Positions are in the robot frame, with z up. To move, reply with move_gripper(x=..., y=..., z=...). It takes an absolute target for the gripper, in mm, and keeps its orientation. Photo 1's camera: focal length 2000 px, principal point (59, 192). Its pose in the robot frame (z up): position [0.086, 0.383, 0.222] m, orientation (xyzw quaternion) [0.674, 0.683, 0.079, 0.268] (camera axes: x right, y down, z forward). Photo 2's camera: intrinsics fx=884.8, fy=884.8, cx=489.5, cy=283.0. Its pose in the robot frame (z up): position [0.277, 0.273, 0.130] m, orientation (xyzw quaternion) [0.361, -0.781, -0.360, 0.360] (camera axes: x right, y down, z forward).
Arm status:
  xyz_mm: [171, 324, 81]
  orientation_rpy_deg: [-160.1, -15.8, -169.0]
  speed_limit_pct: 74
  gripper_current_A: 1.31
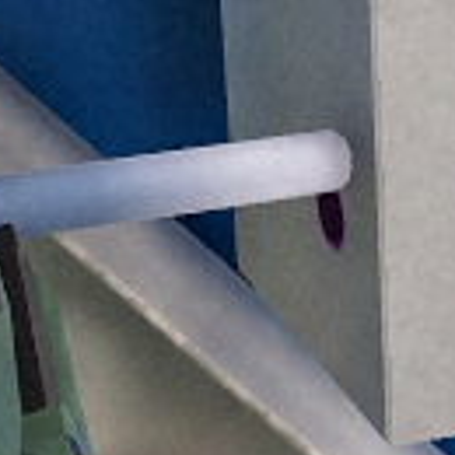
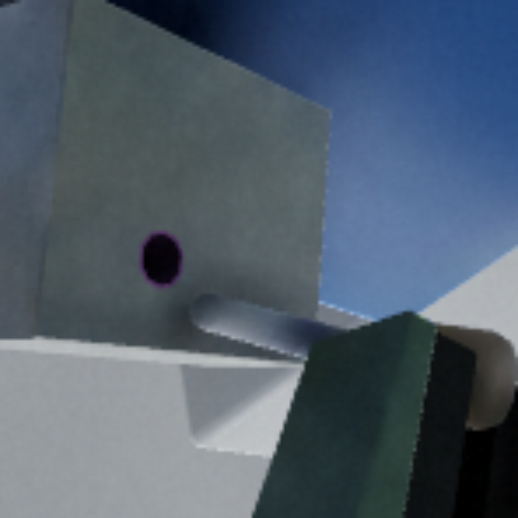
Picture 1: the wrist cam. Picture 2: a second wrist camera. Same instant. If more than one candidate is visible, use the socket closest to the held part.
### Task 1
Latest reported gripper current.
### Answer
1.31 A

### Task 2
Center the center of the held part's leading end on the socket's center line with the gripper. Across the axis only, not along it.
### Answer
move_gripper(x=180, y=321, z=76)
